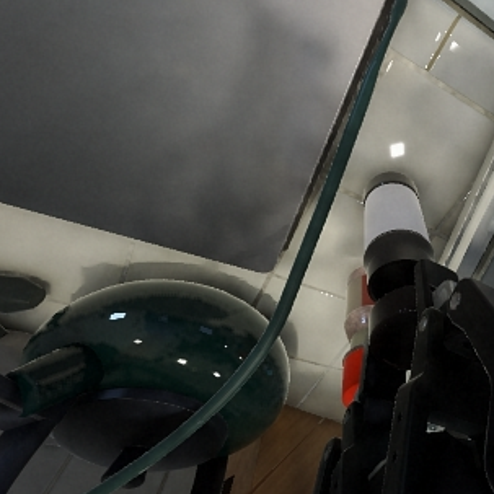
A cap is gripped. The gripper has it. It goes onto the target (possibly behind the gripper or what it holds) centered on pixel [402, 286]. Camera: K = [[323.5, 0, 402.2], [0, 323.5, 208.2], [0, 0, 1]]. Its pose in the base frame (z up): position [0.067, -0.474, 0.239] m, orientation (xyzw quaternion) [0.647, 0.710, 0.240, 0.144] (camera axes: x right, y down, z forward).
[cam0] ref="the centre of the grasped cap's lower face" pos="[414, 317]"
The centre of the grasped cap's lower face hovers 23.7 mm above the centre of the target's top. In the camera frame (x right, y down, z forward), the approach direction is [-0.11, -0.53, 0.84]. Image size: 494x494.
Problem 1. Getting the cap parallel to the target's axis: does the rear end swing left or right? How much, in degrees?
0°
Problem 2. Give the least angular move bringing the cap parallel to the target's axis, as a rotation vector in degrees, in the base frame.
[-1, 1, 0]
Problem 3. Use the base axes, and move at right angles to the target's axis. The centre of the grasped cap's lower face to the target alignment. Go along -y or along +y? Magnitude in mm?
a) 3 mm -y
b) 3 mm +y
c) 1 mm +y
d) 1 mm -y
a
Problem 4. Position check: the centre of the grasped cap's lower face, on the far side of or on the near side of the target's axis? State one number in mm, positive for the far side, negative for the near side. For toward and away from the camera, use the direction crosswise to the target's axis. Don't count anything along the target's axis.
-2
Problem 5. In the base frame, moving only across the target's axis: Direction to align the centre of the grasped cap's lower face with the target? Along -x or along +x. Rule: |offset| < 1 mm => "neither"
+x
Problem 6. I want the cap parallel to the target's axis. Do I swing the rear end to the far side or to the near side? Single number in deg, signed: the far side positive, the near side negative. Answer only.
+1
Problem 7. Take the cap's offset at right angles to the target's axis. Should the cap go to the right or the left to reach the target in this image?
The left
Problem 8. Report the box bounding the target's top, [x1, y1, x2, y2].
[367, 259, 438, 310]
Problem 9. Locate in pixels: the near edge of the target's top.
[398, 259]
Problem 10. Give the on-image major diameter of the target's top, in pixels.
71 px
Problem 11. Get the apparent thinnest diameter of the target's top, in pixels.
51 px
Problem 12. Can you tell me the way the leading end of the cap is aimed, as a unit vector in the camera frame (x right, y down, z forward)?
[-0.10, -0.51, 0.85]
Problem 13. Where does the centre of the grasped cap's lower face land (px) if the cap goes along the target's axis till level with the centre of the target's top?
[408, 283]
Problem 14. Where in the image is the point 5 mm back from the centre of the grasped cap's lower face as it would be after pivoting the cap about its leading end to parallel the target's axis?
[415, 326]
